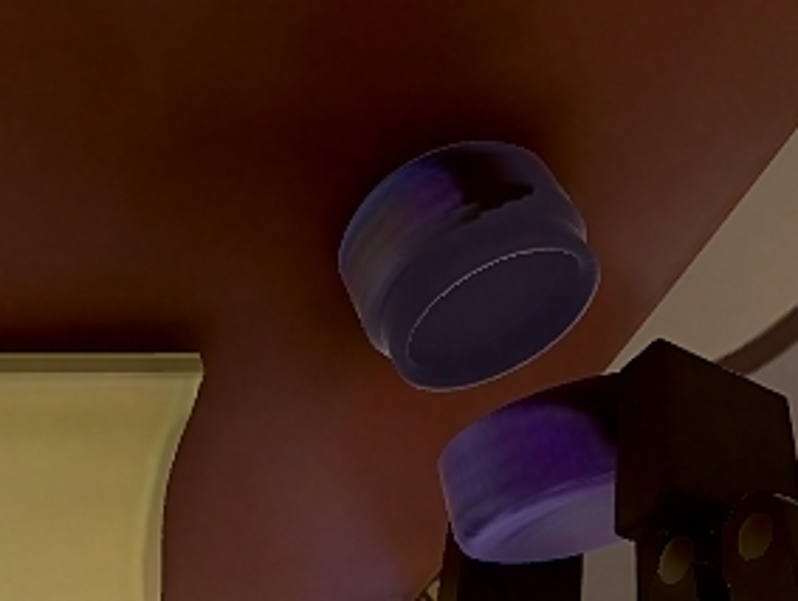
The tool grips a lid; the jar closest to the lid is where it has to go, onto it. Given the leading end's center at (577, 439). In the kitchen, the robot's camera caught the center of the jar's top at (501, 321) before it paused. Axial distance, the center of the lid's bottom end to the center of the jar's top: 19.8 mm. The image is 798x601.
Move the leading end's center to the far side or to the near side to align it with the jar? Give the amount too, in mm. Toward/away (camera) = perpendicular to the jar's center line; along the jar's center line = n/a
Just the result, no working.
far side, 0.1 mm

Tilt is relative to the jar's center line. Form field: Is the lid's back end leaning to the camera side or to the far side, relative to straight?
The back end leans 2° to the camera side.

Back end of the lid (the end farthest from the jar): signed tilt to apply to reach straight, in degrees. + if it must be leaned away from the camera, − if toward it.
2°

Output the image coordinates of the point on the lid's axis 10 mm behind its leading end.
(601, 513)

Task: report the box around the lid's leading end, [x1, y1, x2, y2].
[438, 369, 710, 493]

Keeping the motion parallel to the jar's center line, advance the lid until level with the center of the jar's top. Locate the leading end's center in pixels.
(503, 320)

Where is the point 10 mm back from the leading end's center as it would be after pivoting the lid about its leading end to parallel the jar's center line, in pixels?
(620, 505)

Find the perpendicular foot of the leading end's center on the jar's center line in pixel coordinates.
(574, 441)
